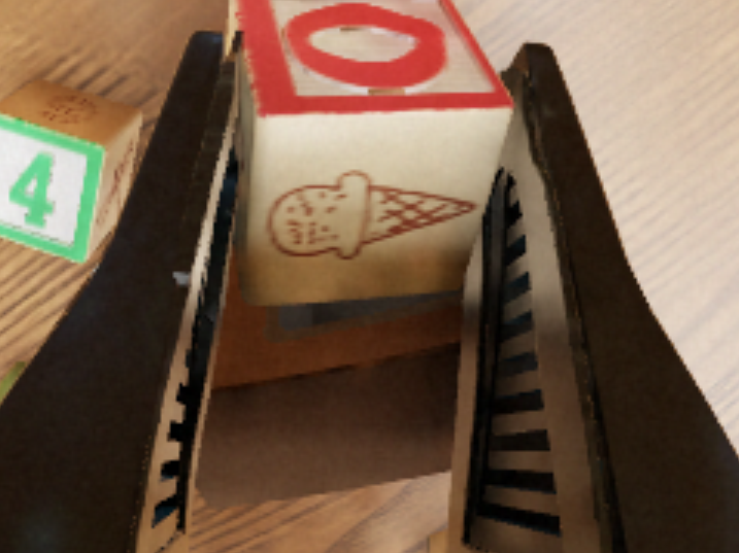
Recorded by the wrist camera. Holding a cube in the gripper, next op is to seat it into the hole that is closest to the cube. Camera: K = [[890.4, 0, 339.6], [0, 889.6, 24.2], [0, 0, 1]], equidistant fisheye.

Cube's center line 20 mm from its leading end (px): [353, 107]
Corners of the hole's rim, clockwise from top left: [285, 197], [476, 153], [512, 281], [278, 332]
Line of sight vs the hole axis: 53°

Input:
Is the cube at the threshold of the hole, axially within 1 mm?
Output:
No
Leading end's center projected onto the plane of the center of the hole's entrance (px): [361, 301]

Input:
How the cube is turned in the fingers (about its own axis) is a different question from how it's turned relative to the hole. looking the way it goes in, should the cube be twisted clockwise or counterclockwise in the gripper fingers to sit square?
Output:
clockwise

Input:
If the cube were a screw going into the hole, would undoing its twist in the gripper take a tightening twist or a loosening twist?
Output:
It would take a tightening twist of 12 degrees.

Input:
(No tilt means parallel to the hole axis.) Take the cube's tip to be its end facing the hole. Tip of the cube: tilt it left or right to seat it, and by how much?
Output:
Right by 20°

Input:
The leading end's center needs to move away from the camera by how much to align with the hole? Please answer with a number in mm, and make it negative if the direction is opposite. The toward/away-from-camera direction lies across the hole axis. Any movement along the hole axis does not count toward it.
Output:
13.7

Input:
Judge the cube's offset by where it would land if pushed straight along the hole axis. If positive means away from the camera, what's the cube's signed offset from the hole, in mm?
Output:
-13.7 mm

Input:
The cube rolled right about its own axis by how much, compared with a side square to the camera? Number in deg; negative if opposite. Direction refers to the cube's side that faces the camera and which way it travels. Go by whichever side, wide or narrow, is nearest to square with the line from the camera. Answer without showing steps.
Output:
18

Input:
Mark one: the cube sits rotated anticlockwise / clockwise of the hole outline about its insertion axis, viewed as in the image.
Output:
anticlockwise

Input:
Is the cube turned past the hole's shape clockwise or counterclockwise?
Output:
counterclockwise

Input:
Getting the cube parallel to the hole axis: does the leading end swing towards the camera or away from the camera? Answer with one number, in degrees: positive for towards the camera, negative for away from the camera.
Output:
10

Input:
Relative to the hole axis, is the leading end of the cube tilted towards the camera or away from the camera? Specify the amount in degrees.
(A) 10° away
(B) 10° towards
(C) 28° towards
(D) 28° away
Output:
A
